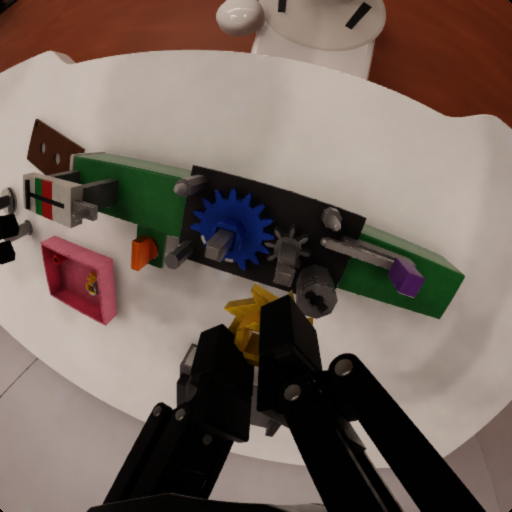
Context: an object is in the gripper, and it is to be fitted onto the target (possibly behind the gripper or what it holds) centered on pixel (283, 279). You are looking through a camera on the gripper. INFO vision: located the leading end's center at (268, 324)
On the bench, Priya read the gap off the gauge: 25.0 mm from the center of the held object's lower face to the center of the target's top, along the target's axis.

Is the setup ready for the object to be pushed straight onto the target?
No. Swing the object's back end 5.0° to the right and 7.1° away from the viewer, pivoting on its leading end. Move the object 3.1 mm to the right and 5.1 mm toward the viewer. Then slide it straight on.

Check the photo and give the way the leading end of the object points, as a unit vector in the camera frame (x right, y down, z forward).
[0.23, -0.25, 0.94]

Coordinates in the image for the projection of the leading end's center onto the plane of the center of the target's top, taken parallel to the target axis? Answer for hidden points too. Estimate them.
(275, 288)
